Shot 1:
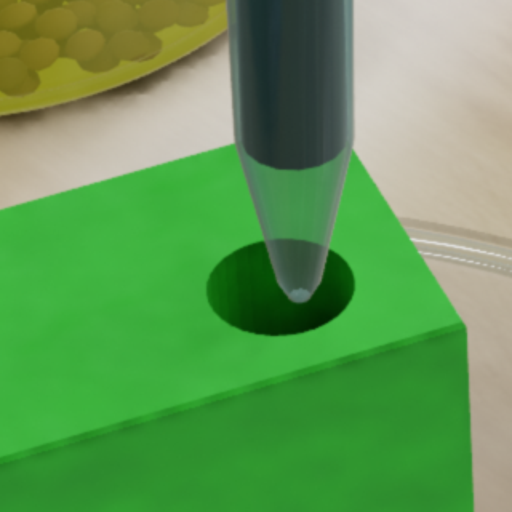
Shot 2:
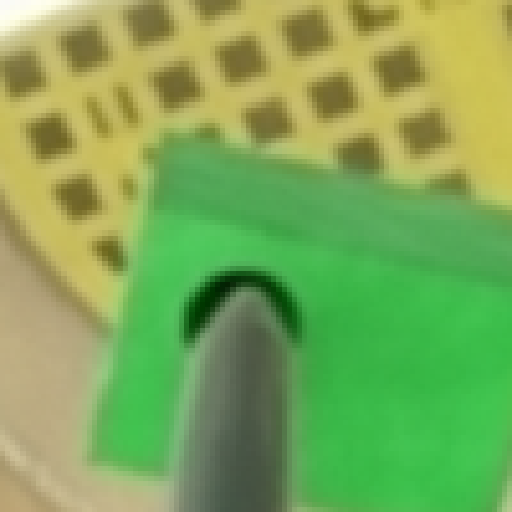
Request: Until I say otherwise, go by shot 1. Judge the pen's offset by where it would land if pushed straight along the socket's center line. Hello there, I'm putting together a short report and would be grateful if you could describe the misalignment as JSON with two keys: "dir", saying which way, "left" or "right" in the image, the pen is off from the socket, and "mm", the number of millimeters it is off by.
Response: {"dir": "right", "mm": 1.7}
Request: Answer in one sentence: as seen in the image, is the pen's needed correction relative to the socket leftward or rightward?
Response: Its needed correction is leftward.
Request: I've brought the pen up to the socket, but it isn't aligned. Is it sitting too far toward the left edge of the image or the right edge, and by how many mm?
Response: The right edge, 1.7 mm
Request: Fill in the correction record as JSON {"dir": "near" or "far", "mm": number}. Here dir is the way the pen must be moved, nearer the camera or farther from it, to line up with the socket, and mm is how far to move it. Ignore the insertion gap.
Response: {"dir": "far", "mm": 4.2}
